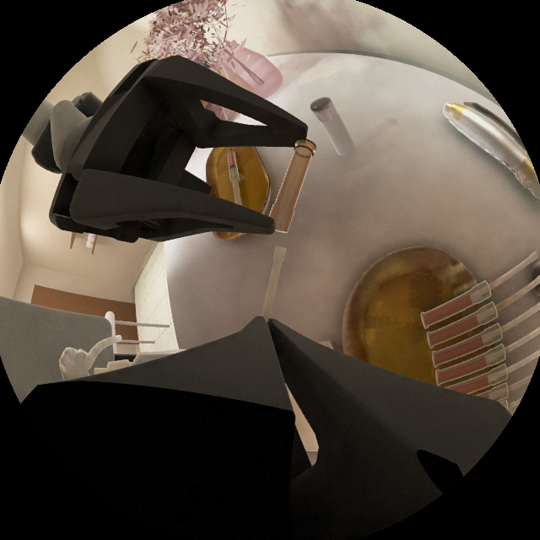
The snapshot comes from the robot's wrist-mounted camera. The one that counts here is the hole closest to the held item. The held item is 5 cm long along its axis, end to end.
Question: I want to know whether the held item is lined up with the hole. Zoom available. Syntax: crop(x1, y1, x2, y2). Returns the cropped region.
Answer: crop(230, 190, 360, 320)
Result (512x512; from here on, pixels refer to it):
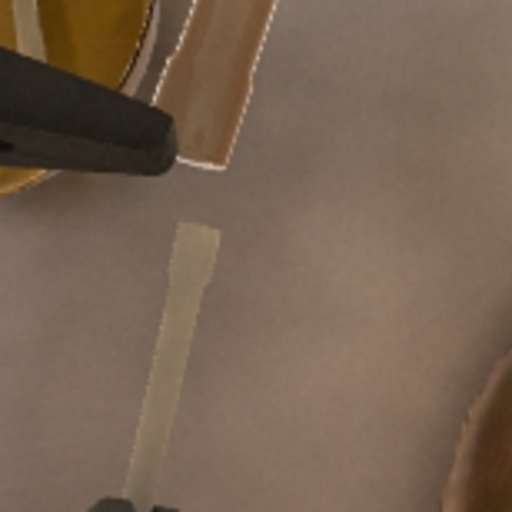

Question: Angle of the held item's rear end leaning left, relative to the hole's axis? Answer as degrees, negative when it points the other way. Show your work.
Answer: Leading end at [200, 224]
20 mm back along its center line: [156, 422]
If it were straight, that would be at [141, 422]
The difference has a component of 14.5 px right
At about 10.17 px/mm, that's 14.5 / 10.17 = 1.4 mm
Its rear end leans asin(1.4 / 20) = 4° that way, so its leading end points left
Answer: -4

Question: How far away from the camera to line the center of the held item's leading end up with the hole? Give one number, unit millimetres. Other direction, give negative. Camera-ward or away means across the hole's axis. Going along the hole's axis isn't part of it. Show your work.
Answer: Leading end at [200, 224], hole at [182, 152]
Gap along the axis ≈ 6.8 mm
Pushed straight in, it lands at [220, 157]
Its miss has a component of 5.6 px towards the camera
Scale that way ≈ 1.66 px/mm
Offset = 5.6 / 1.66 = 3.4 mm
Answer: 3.4

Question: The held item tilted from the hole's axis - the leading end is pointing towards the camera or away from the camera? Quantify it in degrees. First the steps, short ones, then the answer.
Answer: If it were straight, the held item would be seen about 85° from end-on
It's seen about 90° from end-on
Its rear end leans 90 - 85 = 5° away from the camera, so its leading end points towards the camera
Answer: 5° towards

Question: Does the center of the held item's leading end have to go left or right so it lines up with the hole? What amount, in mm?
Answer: 3.7 mm left

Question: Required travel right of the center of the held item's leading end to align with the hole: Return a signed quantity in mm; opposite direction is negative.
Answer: -3.7

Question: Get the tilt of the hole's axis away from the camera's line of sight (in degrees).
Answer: 81

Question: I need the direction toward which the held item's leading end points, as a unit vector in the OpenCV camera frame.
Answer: [0.21, -0.97, -0.13]

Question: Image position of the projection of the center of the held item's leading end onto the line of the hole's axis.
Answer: [163, 216]

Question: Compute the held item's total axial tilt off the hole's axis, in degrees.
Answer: 6

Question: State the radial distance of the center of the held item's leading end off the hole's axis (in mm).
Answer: 5.0
